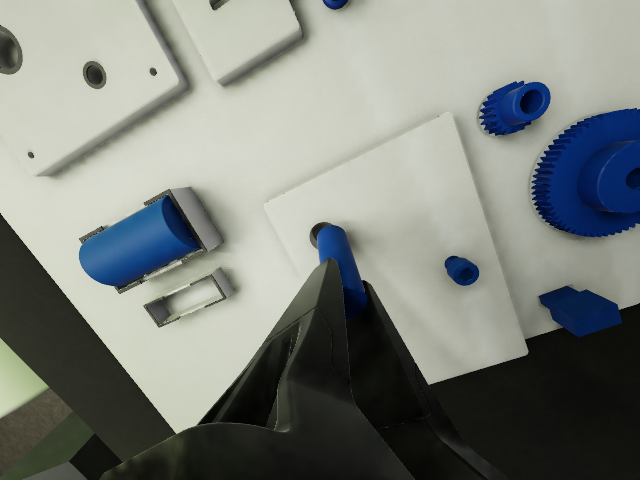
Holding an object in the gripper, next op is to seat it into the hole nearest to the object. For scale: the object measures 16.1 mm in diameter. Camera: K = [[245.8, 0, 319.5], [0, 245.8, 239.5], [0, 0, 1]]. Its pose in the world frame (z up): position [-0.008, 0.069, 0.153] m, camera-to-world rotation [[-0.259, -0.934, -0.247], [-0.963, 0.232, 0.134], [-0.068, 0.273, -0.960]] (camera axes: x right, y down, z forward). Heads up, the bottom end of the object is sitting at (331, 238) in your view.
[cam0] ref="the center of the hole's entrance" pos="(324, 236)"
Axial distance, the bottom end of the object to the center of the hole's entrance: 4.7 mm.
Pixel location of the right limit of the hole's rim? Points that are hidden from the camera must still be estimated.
(339, 239)
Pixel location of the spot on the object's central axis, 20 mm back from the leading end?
(336, 259)
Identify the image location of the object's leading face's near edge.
(334, 224)
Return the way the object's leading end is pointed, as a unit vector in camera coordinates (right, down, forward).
[-0.07, -0.50, 0.86]
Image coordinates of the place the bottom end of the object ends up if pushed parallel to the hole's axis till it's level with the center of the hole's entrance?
(331, 235)
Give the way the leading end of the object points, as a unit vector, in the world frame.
[0.27, 0.07, -0.96]
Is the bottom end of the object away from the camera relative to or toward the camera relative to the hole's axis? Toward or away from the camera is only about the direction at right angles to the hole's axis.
Toward
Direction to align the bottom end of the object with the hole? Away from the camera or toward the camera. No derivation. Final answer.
Away
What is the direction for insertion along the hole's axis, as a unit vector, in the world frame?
[0.00, 0.00, -1.00]
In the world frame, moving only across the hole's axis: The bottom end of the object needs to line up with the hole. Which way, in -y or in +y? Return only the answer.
+y
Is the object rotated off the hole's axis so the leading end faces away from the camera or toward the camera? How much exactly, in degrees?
13° toward
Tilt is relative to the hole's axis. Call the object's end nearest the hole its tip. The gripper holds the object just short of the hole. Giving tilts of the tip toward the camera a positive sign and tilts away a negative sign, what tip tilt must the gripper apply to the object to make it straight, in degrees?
-13°
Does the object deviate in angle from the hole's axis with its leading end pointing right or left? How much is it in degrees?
9° left
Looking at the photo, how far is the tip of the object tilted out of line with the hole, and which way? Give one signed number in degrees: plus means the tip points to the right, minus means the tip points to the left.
-9°
